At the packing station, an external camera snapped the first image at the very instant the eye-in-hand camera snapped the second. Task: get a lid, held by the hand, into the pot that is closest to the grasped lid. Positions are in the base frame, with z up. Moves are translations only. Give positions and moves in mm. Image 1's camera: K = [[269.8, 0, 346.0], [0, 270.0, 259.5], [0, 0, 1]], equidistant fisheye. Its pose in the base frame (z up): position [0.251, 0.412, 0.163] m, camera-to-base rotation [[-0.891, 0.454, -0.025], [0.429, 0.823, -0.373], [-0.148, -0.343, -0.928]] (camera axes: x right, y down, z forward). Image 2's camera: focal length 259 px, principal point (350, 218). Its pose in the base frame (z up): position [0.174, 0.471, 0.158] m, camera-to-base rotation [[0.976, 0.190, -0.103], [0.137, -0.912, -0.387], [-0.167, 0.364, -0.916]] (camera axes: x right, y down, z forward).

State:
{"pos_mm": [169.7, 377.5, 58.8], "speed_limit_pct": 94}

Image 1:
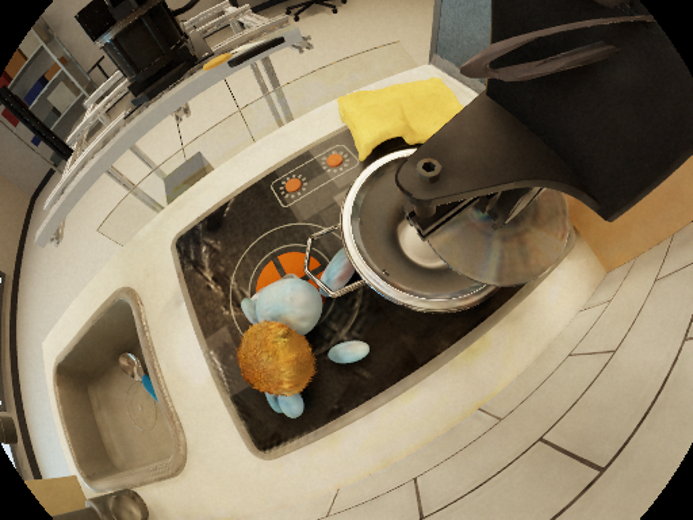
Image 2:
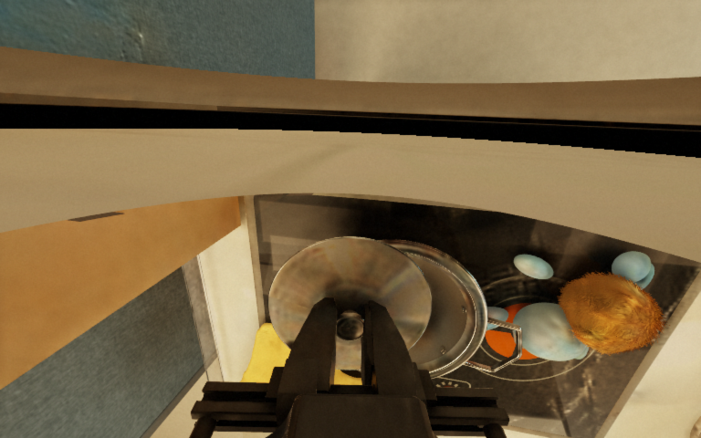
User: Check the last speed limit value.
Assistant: 94%

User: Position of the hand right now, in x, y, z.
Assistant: [169.7, 377.5, 58.8]

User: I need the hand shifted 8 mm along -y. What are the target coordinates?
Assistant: [169.7, 369.5, 58.8]

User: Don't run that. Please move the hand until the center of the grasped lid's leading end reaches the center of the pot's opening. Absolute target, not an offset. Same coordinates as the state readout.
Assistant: [194.8, 361.7, 40.5]
